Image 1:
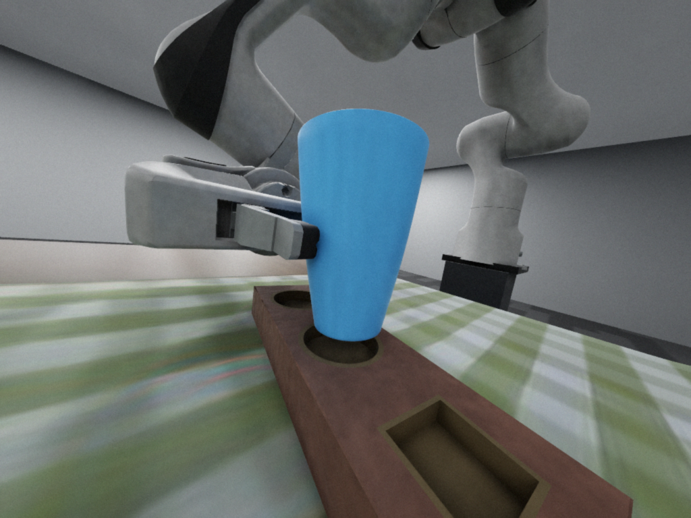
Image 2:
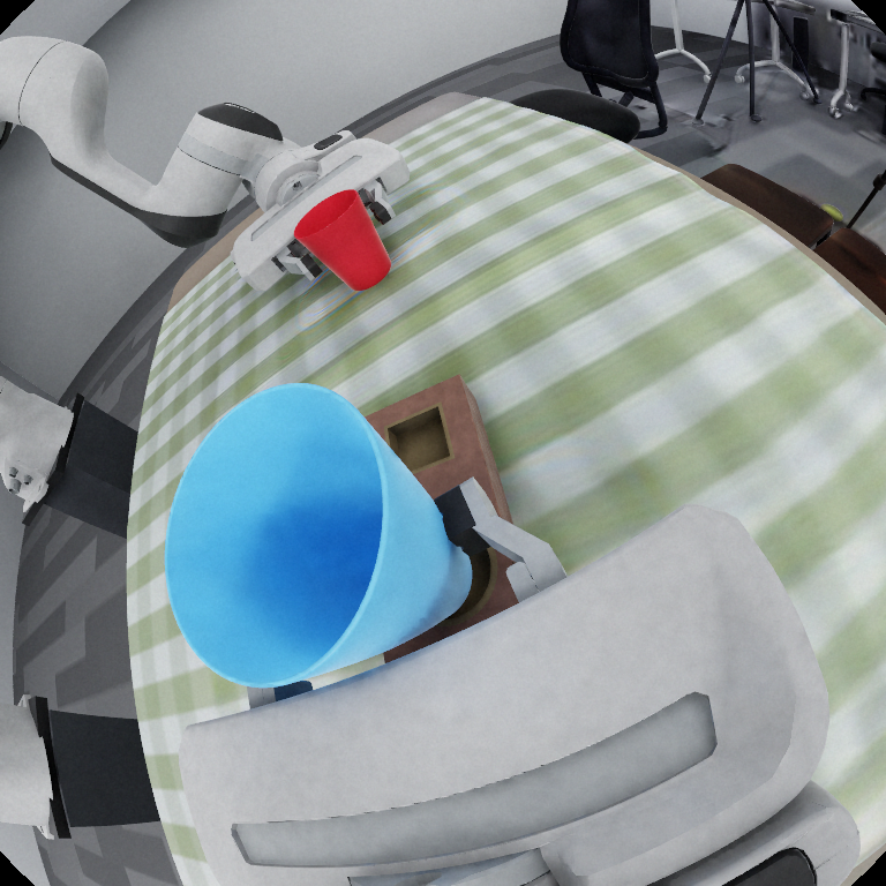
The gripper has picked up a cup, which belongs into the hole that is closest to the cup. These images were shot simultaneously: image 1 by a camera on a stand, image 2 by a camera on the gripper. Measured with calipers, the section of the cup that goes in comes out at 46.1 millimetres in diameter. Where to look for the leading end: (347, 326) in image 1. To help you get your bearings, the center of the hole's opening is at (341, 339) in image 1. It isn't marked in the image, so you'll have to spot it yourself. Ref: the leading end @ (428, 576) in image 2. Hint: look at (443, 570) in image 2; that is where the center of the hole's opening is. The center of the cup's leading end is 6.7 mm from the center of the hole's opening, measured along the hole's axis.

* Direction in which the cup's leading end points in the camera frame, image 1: [-0.08, 0.99, 0.08]
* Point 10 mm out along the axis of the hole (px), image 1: (343, 324)
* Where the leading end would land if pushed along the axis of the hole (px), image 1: (345, 336)
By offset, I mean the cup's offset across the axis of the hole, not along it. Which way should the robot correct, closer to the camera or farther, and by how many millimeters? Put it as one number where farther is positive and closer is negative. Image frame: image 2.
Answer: -2.7 mm
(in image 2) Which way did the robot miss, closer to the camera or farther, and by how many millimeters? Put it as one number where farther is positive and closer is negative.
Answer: +2.7 mm
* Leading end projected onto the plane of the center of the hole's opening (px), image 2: (434, 578)
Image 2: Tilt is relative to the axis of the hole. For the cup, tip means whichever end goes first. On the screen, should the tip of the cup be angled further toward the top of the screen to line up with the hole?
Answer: No
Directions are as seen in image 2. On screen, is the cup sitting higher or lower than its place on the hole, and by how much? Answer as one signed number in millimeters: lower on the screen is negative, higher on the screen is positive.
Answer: -4.8 mm
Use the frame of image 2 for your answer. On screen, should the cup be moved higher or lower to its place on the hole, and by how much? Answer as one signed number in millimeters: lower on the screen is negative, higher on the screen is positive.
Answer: +4.8 mm
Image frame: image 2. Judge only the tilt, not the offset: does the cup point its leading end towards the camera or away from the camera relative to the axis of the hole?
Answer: Away
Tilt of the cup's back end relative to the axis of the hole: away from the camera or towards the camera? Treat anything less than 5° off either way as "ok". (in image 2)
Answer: ok
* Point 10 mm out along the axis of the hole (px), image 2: (434, 567)
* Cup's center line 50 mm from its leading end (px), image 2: (374, 562)
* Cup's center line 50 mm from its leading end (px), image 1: (353, 249)
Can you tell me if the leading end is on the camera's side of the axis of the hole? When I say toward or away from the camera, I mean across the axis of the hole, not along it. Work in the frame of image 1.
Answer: No
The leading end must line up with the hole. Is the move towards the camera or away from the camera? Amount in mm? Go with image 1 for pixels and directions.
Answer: Towards, 4.9 mm
